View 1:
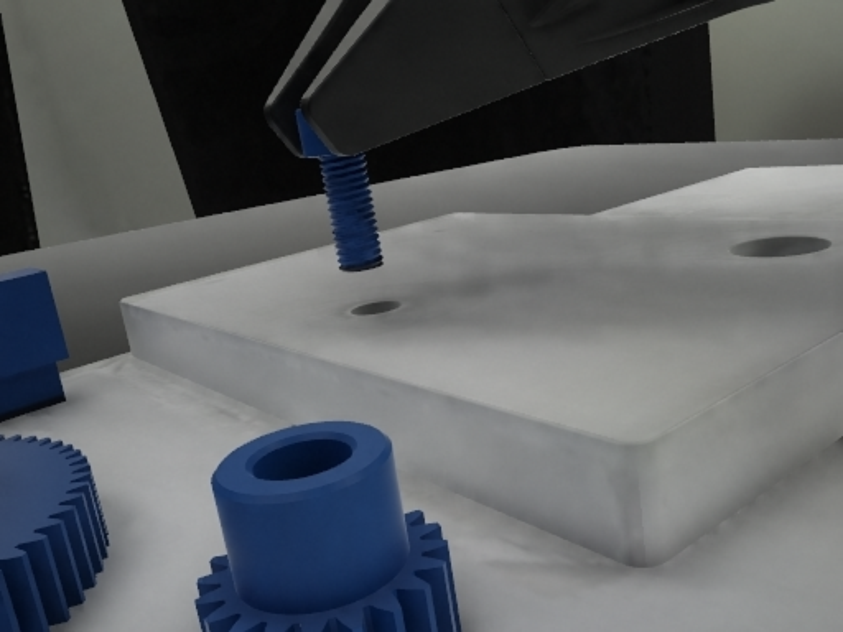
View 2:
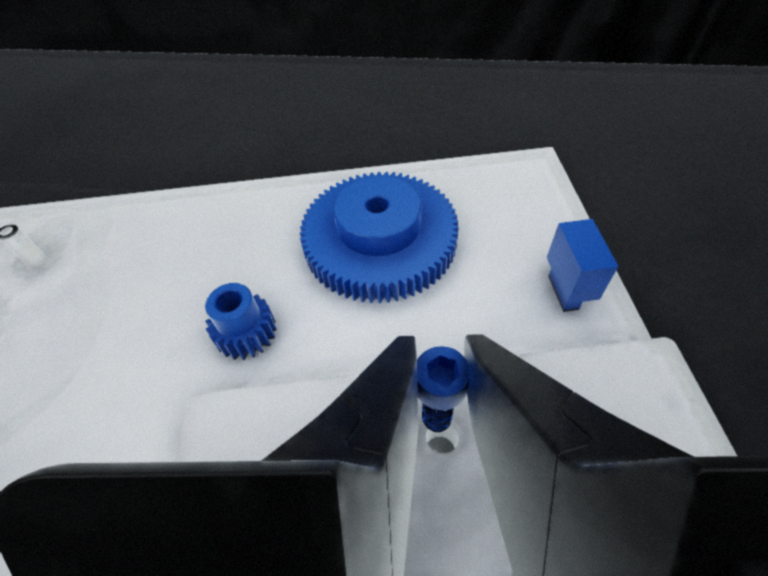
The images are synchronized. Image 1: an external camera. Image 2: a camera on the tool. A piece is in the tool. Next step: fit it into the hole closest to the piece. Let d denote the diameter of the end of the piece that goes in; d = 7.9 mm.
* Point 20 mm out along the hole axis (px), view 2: (446, 409)
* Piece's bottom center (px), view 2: (436, 417)
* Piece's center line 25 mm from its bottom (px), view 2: (441, 375)
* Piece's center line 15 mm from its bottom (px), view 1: (346, 181)
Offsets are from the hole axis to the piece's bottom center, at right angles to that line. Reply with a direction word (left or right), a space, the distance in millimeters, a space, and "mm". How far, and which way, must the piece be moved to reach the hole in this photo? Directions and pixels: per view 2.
right 2 mm
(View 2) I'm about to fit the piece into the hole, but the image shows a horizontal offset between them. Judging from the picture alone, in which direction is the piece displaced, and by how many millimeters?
Left, 2 mm.
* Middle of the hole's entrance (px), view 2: (442, 436)
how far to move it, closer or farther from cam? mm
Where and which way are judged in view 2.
closer, 2 mm
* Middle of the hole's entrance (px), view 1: (376, 307)
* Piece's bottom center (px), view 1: (361, 267)
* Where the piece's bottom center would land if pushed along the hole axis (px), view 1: (369, 312)
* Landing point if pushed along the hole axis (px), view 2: (435, 428)
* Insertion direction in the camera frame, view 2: [0.05, 0.59, 0.81]
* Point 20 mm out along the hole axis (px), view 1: (357, 196)
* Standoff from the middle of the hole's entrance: 8 mm
